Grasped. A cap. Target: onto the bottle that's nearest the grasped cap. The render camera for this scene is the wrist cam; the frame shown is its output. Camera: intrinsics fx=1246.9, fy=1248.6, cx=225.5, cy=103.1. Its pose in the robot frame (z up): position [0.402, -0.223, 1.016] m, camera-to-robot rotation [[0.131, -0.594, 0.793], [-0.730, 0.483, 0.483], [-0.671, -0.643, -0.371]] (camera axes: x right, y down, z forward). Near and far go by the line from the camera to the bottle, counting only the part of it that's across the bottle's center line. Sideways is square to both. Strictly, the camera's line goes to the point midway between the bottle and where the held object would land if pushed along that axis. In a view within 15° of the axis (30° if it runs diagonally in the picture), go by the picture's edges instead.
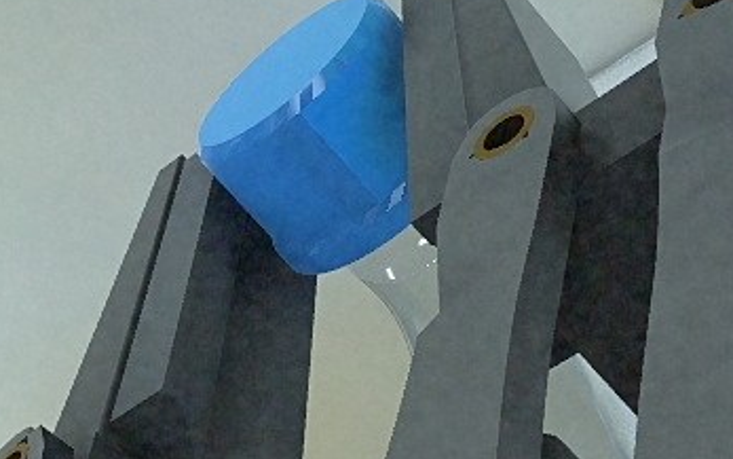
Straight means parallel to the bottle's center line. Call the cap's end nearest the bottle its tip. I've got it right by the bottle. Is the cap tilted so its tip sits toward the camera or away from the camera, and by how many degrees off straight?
Tip toward the camera, 8°
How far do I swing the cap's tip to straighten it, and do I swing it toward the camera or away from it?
8°, away from the camera
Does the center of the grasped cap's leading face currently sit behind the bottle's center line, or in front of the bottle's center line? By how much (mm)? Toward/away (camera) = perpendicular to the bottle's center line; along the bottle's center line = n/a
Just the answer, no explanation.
4.7 mm in front
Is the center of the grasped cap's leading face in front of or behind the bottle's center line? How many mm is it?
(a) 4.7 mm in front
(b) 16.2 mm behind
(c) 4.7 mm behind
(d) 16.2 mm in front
a
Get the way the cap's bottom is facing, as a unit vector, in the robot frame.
[-0.15, -0.02, -0.99]
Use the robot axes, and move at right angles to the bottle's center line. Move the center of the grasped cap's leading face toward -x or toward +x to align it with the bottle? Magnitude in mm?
4.8 mm +x
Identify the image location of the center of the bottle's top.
[416, 203]
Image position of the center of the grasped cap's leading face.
[382, 183]
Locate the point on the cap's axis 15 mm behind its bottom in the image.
[309, 101]
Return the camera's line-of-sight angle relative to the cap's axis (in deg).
69
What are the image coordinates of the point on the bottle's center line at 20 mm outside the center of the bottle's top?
[323, 110]
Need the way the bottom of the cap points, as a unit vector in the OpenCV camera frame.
[0.66, 0.72, 0.24]
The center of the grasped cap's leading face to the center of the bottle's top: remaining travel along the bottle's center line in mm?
8.6 mm
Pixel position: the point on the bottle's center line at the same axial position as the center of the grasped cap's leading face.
[377, 164]
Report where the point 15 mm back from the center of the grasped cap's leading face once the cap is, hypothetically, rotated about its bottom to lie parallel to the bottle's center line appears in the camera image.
[309, 110]
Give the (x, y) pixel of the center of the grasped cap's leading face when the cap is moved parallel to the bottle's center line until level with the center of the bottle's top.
[422, 223]
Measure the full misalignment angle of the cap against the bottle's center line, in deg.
9
